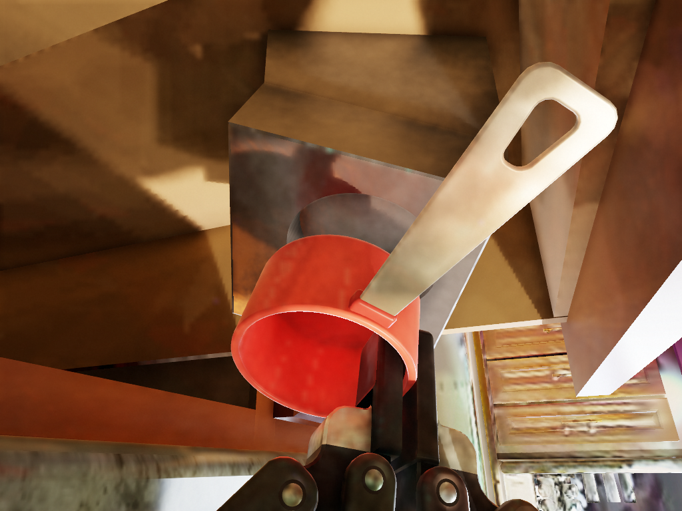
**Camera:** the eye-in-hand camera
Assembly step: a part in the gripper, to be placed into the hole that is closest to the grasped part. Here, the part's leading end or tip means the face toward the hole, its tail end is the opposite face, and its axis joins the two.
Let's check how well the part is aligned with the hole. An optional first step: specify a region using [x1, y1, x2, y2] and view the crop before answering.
[150, 100, 500, 450]
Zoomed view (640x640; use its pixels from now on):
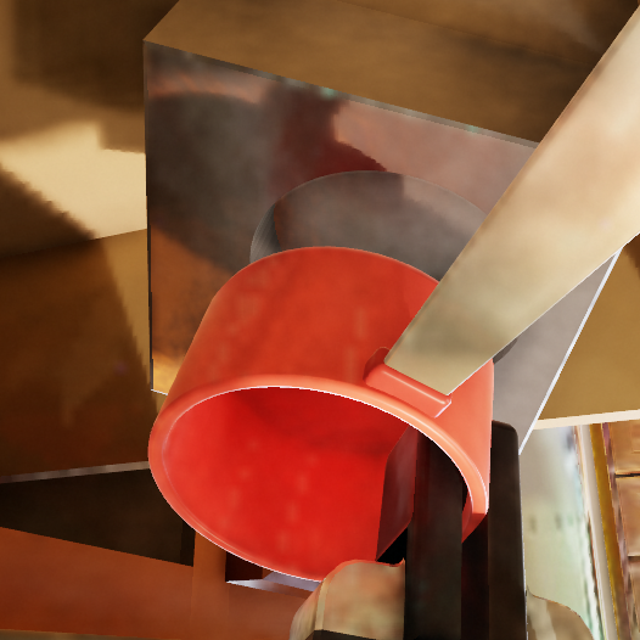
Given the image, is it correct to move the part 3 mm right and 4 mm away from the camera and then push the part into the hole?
Not yet. Tilt the part's tail end 3° left, pivoting on its leading end. Then make that move, and slide it straight in.
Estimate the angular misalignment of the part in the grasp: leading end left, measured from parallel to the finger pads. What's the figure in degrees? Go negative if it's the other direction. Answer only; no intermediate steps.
-7
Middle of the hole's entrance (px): [385, 290]
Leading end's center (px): [348, 350]
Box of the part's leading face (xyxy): [215, 241, 488, 438]
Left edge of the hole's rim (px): [250, 247]
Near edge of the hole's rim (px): [421, 179]
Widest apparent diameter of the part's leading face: 279 px
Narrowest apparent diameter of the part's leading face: 191 px
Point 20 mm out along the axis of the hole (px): [363, 360]
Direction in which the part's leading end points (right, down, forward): [0.17, -0.66, 0.73]
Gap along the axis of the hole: 23 mm
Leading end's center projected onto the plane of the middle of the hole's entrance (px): [374, 270]
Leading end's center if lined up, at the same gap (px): [360, 371]
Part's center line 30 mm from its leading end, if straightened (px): [303, 488]
